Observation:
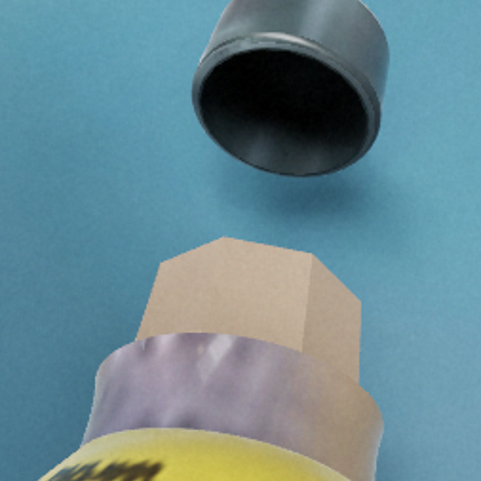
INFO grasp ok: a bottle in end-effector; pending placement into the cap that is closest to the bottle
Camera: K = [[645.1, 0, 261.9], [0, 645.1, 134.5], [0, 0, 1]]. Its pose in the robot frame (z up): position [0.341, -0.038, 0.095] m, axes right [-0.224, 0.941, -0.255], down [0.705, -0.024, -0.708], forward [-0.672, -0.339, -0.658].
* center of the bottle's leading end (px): (255, 305)
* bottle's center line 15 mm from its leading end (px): (233, 434)
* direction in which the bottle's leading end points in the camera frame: [0.14, -0.65, 0.74]
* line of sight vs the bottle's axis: 57 degrees
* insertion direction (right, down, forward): [0.23, -0.70, 0.67]
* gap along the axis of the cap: 32.7 mm
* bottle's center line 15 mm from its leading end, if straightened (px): (221, 436)
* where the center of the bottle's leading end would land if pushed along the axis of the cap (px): (306, 114)
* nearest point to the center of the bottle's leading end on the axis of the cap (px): (225, 305)
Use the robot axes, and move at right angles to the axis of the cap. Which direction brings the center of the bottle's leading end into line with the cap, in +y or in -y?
-y
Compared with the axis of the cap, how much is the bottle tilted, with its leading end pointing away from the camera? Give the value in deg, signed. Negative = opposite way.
6
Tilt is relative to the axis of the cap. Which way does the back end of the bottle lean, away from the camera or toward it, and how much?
Toward the camera, 6 degrees.
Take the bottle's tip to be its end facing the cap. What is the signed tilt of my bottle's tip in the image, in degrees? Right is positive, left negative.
-4°
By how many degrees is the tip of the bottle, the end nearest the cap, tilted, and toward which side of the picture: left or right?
4° to the left
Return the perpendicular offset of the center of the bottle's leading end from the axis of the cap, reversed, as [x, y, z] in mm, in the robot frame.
[0.0, -3.9, -0.4]
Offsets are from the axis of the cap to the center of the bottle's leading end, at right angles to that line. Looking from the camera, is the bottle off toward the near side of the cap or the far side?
Near side
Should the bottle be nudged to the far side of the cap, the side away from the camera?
Yes
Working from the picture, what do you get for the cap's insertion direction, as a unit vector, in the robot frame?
[-1.00, 0.00, 0.00]
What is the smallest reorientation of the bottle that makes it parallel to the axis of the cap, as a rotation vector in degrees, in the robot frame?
[0, 3, -6]
